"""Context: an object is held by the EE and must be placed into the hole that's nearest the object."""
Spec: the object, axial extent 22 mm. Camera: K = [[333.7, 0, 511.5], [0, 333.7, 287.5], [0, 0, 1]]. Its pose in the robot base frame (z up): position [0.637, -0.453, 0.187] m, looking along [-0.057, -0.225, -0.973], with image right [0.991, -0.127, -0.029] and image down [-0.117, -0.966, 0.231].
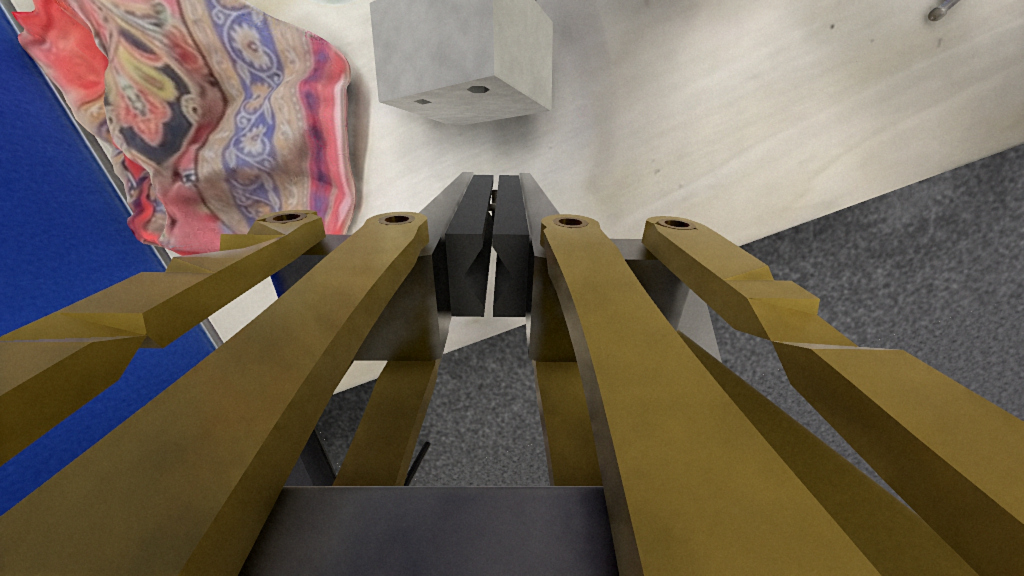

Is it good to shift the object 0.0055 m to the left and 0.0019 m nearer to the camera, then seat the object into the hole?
No. Swing the object's rear end 2 degrees further from the camera, pivoting on its leading end. Then make that move, and push it straight in.
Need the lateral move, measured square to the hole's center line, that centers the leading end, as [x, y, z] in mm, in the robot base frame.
[-5.2, 0.6, 2.5]
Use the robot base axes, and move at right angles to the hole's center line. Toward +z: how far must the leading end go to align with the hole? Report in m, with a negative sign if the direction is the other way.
+0.0025
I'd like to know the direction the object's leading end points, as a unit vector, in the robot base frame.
[0.12, 0.99, -0.04]
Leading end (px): (495, 189)
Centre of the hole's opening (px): (478, 89)
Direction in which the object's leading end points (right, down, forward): [0.00, -0.98, -0.19]
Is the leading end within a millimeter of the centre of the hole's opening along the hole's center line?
No
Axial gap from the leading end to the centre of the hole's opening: 0.0347 m
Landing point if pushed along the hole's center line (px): (493, 91)
